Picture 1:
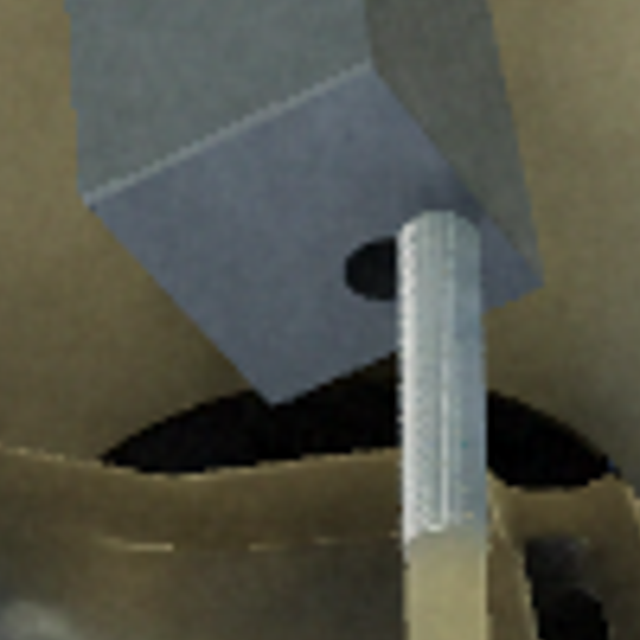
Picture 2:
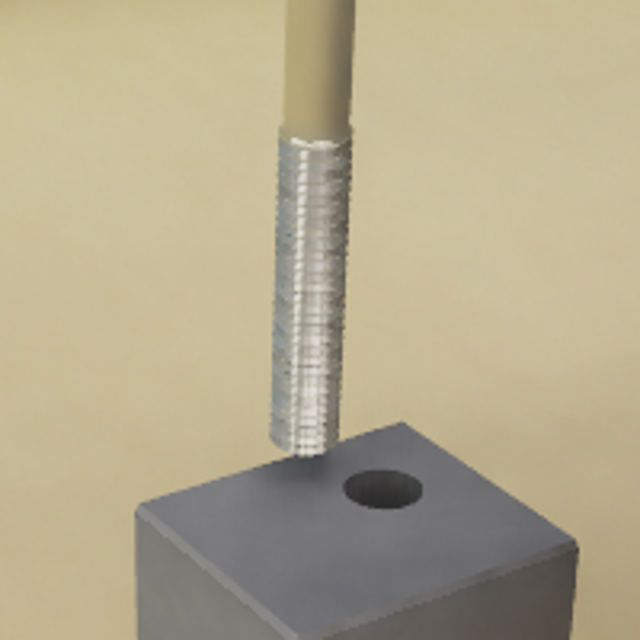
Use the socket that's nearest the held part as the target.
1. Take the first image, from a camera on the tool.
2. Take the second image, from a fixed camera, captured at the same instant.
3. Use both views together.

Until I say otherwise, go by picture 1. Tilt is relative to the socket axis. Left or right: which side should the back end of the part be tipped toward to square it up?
Right
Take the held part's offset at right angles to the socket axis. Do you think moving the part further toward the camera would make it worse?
Yes
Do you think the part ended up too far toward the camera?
Yes
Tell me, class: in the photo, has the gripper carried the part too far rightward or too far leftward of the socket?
It has carried it too far rightward.
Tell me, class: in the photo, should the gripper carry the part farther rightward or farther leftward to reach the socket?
It should carry it farther leftward.
